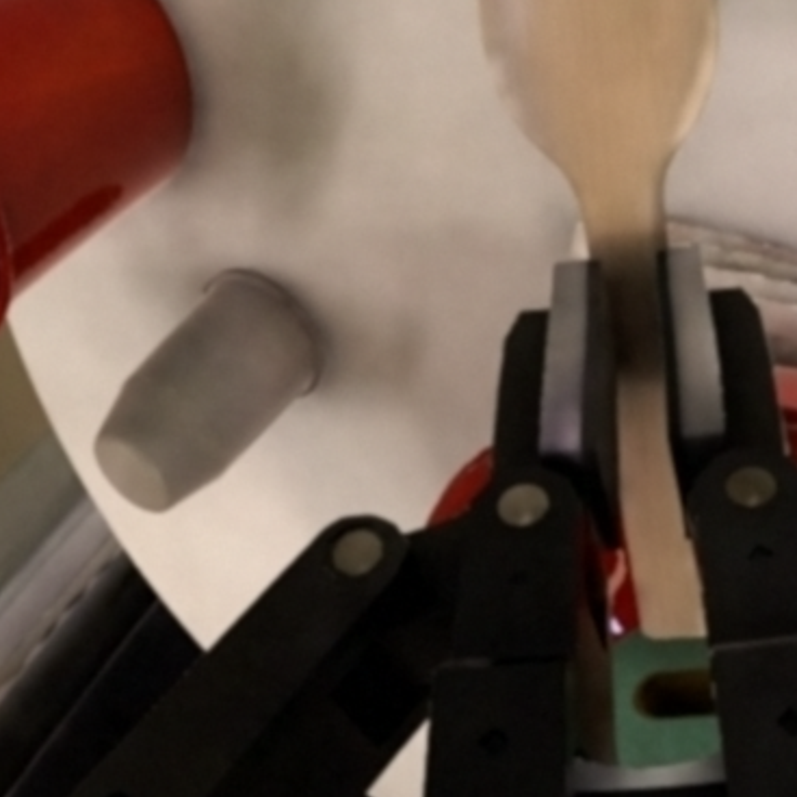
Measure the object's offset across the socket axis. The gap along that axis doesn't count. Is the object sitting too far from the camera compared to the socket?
No
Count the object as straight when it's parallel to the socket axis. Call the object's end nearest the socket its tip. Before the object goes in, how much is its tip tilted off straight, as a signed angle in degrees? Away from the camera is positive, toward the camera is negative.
-8°
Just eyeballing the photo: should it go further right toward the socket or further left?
It should go further left.
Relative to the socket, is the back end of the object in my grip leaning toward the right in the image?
Yes
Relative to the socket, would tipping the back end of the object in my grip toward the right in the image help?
No
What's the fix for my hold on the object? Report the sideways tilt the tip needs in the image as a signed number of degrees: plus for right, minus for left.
6°
